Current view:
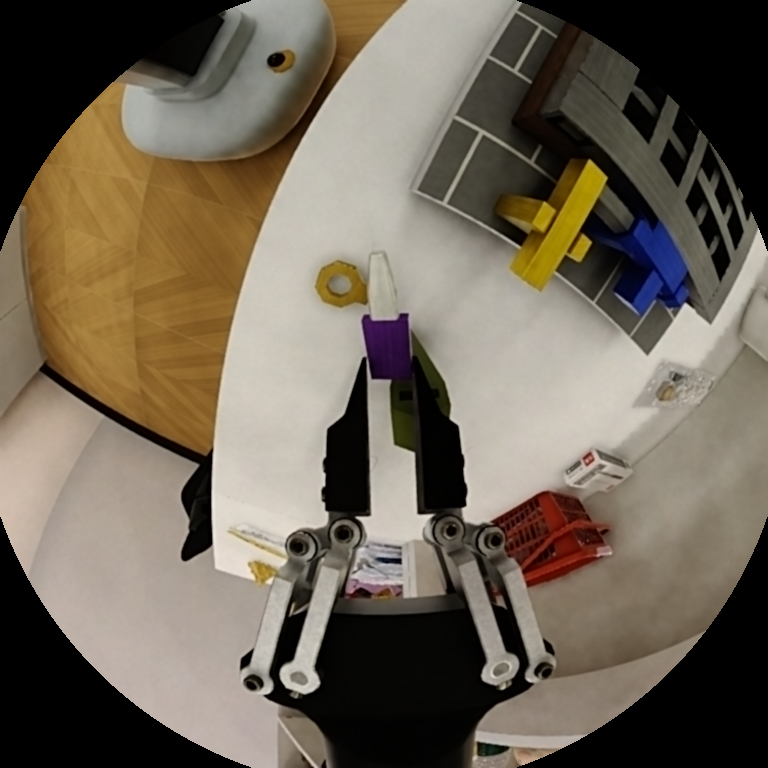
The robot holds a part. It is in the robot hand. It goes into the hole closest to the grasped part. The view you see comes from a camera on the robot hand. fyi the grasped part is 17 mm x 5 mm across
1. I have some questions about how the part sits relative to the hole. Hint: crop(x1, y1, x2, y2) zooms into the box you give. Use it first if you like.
crop(280, 200, 500, 420)
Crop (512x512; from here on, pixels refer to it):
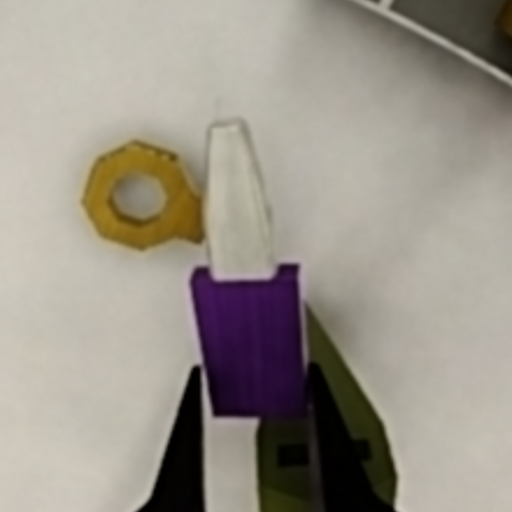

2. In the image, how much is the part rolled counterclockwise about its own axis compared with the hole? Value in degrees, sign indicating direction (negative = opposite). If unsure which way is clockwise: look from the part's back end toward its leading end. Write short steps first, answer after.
Across its leading end, its midline runs from [214, 409] to [308, 410]
Matched to the hole, that would run from [213, 414] to [308, 405]
So it's rolled about 8° clockwise
Final answer: -8

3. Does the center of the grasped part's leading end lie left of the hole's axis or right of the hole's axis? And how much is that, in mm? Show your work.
Leading end at [260, 410], hole at [324, 452]
Gap along the axis ≈ 11.6 mm
Pushed straight in, it lands at [265, 457]
Its miss has a component of 59.4 px left
Scale that way ≈ 5.25 px/mm
Offset = 59.4 / 5.25 = 11.3 mm
Final answer: Left, 11.3 mm

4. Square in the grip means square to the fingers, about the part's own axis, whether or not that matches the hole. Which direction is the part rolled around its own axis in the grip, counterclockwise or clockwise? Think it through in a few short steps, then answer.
Across its leading end, its midline runs from [214, 409] to [308, 410]
Square in the fingers, that would run from [213, 414] to [308, 405]
So it's rolled about 8° clockwise
Final answer: Clockwise

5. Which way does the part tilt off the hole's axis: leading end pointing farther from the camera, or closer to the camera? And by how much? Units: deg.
Farther, 1°

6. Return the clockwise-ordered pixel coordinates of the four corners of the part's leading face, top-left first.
[216, 401], [309, 401], [307, 419], [212, 418]

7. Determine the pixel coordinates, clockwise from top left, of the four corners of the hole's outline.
[276, 445], [368, 438], [373, 459], [278, 466]

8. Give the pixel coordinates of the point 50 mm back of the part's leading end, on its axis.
[227, 133]

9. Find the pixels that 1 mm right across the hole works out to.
5.2

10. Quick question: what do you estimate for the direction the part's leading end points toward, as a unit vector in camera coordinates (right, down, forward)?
[0.11, 0.75, 0.66]
